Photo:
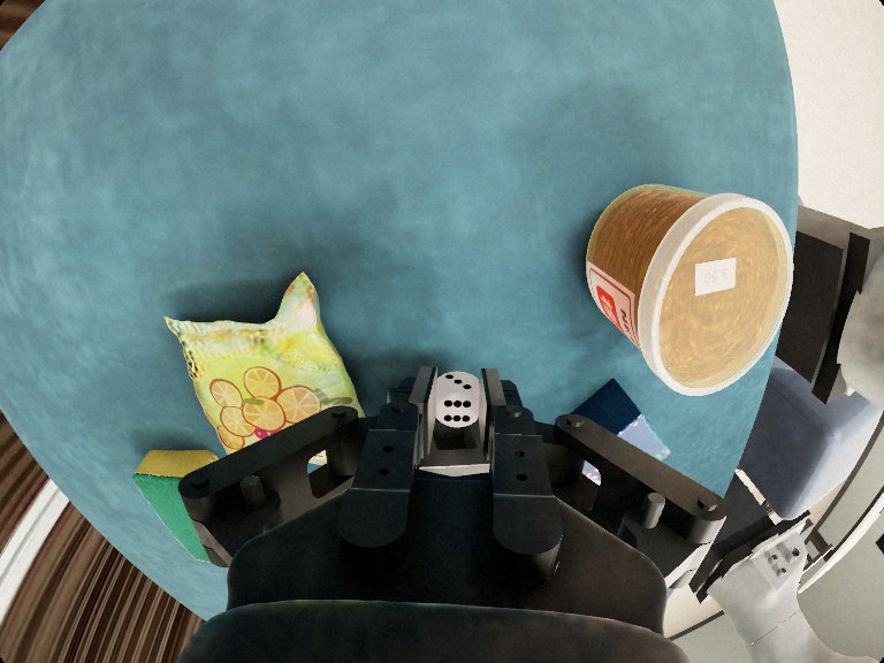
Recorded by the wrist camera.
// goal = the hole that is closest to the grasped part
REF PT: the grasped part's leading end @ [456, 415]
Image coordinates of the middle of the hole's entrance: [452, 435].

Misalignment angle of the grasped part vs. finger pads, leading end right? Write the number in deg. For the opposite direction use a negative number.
0
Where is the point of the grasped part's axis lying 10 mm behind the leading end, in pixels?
[457, 396]
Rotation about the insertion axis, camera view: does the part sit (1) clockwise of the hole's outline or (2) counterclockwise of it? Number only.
1
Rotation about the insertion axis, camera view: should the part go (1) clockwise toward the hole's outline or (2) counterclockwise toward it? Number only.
2
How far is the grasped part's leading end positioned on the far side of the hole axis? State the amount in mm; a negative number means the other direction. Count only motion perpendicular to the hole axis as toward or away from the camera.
+2.3
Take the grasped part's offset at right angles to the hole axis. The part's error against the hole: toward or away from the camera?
Away
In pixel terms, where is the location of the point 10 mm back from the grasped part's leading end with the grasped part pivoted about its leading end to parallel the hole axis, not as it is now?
[460, 397]
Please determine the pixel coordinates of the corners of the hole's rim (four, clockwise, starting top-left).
[429, 422], [467, 421], [477, 448], [436, 450]
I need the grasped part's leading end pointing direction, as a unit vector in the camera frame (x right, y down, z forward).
[-0.01, 0.91, 0.42]
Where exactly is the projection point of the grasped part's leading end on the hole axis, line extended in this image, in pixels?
[456, 418]
